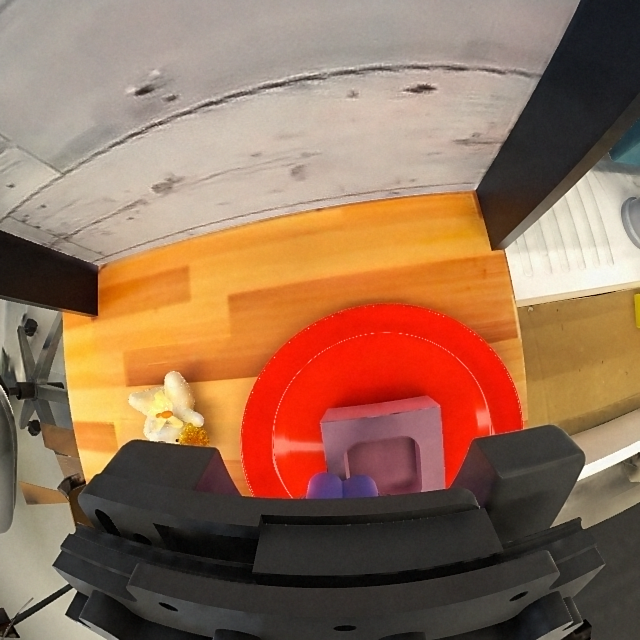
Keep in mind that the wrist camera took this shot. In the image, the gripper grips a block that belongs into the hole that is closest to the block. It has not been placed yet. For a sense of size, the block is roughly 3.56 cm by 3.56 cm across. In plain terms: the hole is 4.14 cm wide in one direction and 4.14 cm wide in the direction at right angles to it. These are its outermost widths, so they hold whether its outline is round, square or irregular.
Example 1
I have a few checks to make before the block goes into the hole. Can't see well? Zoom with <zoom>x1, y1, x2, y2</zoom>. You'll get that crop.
<zoom>180, 350, 470, 640</zoom>
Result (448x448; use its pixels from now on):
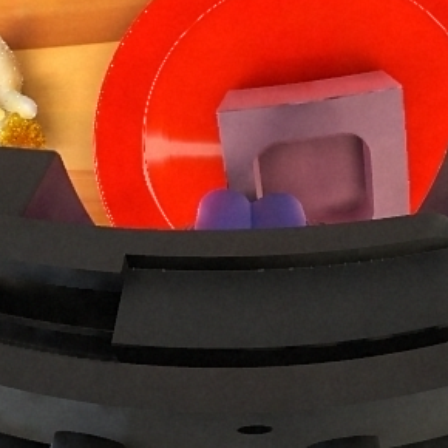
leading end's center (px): [248, 235]
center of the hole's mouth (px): [315, 190]
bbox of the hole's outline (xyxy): [250, 128, 375, 245]
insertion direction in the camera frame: [0.14, 0.08, 0.99]
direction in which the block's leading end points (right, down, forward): [0.05, 0.11, 0.99]
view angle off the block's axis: 26.5 degrees
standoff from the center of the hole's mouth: 9.6 mm
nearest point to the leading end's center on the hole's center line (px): [316, 201]
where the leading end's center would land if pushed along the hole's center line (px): [250, 223]
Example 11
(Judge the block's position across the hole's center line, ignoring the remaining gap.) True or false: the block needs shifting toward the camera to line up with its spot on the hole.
True
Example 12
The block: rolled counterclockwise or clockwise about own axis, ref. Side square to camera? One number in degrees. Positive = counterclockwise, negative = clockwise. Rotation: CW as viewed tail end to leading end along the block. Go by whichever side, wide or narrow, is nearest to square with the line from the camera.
-7.8
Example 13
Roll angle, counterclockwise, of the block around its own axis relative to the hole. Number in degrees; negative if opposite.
-12.5
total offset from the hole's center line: 26.7 mm
